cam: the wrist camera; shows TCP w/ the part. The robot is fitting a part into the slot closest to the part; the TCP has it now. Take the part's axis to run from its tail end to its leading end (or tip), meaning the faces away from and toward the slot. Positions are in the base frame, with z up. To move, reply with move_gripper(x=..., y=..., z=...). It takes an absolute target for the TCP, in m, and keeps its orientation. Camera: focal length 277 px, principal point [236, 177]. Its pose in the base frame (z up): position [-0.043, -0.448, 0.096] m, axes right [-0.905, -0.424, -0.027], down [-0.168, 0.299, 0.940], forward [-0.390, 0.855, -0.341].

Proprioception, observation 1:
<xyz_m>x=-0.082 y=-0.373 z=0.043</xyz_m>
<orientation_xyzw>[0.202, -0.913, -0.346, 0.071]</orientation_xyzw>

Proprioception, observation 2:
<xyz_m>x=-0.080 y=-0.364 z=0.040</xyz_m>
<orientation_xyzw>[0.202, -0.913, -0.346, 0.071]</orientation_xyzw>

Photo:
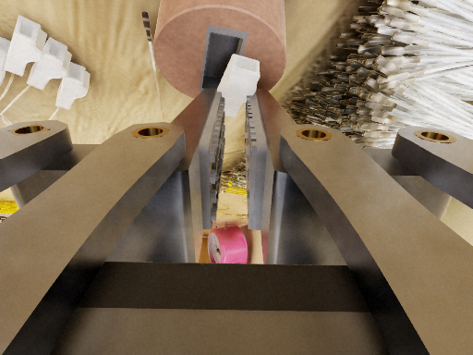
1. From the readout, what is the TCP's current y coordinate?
-0.364
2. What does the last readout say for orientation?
[0.202, -0.913, -0.346, 0.071]
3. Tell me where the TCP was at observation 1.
x=-0.082 y=-0.373 z=0.043
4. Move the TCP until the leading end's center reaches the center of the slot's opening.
move_gripper(x=-0.073, y=-0.369, z=0.039)
